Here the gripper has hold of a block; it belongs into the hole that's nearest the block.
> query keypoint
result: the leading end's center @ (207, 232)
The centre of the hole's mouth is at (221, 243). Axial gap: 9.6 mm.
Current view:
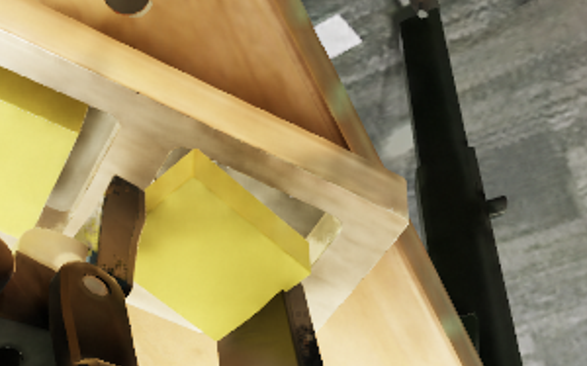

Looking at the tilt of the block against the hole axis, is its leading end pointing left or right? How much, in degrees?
2.7° left
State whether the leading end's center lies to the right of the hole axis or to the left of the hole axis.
left
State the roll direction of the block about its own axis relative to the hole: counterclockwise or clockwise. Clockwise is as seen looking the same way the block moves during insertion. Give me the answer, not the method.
clockwise
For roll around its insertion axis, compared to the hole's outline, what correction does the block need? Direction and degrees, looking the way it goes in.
Counterclockwise 17.3°
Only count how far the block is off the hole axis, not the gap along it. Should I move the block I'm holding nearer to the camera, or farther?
I should move it farther.
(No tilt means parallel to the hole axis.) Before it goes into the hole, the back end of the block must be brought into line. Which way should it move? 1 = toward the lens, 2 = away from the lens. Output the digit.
2
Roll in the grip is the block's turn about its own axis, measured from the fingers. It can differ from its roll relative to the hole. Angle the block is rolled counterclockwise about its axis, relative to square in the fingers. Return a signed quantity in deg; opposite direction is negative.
-9.0
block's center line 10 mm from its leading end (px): (205, 263)
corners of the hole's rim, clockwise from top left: (176, 142), (346, 220), (259, 331), (102, 266)
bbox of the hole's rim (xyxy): [102, 142, 346, 331]
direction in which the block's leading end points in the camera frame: [0.00, -0.55, 0.83]
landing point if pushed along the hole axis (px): (211, 202)
